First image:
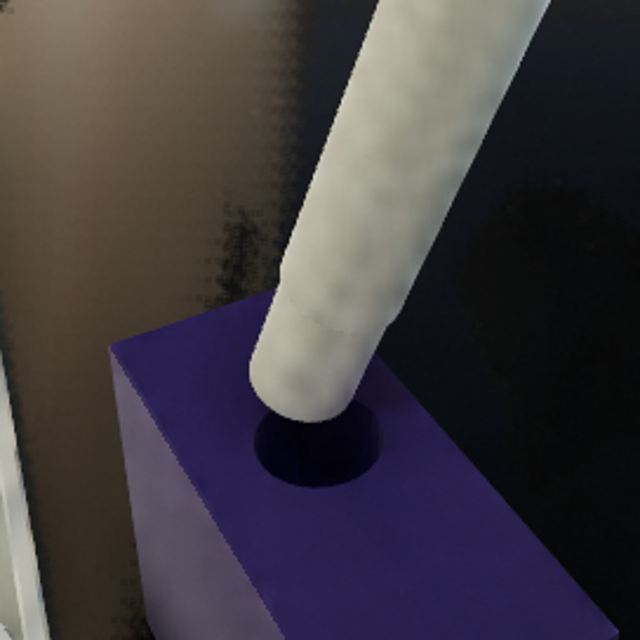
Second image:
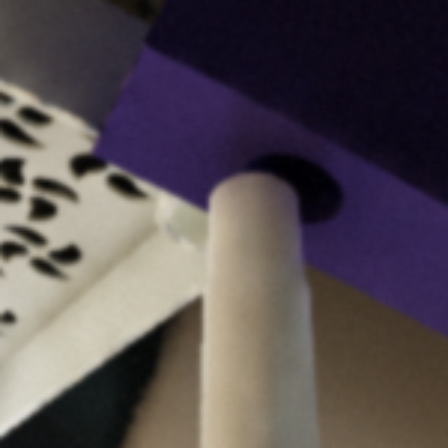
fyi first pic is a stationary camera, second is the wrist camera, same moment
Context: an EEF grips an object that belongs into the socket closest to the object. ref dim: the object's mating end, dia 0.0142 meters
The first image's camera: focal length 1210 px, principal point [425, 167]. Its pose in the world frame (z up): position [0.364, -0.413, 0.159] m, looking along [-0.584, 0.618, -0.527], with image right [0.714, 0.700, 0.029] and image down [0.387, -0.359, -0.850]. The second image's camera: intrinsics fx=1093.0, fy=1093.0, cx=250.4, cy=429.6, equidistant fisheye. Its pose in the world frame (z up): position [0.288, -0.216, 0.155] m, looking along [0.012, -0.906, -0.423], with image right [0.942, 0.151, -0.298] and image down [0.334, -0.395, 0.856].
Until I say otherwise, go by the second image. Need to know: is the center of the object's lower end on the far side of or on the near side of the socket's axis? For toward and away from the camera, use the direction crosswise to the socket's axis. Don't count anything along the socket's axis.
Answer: Near side
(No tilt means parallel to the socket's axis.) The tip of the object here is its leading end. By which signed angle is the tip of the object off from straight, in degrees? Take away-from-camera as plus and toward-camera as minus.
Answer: +9°
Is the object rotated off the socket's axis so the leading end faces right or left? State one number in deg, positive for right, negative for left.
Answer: -17
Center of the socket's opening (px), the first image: [319, 438]
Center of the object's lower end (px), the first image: [299, 383]
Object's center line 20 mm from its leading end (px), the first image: [349, 267]
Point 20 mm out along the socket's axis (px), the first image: [316, 304]
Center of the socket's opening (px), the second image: [292, 189]
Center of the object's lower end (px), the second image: [253, 199]
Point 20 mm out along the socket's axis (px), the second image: [252, 297]
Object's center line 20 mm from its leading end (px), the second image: [256, 308]
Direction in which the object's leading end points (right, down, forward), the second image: [-0.02, -0.86, 0.52]
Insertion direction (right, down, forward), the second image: [0.30, -0.86, 0.42]
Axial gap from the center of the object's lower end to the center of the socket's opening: 4.9 mm
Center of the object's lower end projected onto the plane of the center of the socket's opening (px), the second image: [263, 174]
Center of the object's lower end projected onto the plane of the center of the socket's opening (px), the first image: [300, 413]
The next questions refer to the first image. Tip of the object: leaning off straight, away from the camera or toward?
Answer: Away
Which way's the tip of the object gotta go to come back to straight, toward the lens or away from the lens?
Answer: Toward
